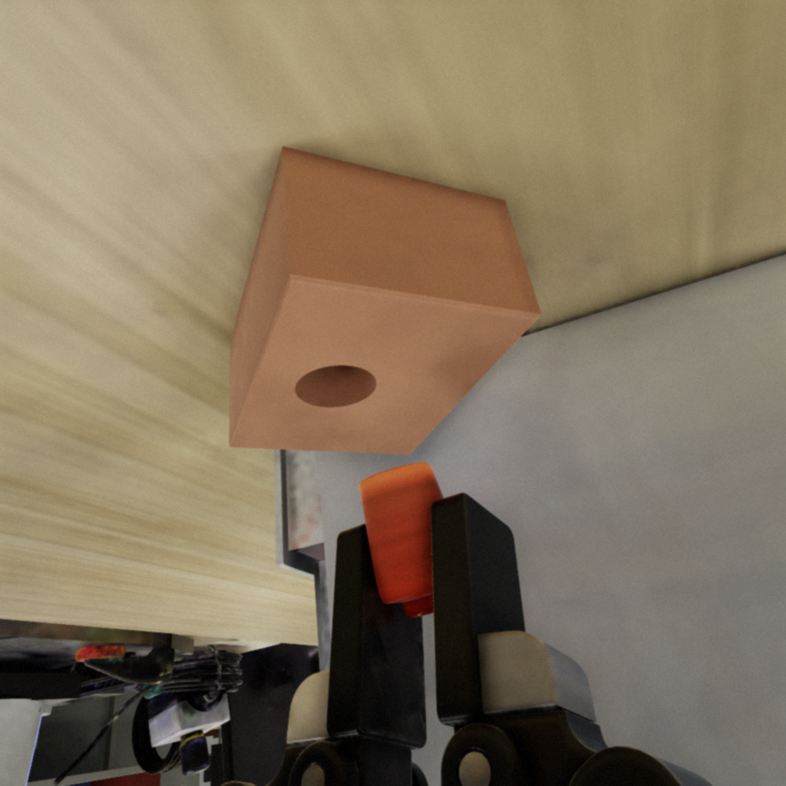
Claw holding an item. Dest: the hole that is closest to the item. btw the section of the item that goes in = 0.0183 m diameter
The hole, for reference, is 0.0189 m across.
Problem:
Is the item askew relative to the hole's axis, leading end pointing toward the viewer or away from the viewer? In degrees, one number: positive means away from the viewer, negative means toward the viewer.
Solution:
-12
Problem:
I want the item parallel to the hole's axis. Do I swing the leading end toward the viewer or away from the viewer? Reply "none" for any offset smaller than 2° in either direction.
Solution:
away
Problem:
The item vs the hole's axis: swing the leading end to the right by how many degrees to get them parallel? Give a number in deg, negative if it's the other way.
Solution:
+8
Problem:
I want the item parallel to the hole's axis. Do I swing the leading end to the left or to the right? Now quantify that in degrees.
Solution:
8° right
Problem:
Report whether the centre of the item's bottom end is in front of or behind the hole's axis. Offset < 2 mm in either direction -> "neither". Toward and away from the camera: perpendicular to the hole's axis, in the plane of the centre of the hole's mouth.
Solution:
in front
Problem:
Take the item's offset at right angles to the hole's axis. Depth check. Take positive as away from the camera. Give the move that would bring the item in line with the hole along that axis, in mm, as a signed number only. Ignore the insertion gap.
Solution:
+2.8
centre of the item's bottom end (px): [394, 473]
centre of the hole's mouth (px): [336, 387]
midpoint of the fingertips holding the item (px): [425, 536]
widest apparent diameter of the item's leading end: 76 px
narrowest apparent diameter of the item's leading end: 12 px
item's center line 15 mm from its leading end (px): [414, 544]
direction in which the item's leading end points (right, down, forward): [-0.27, -0.92, 0.28]
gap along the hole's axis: 24.1 mm
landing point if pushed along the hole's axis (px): [380, 376]
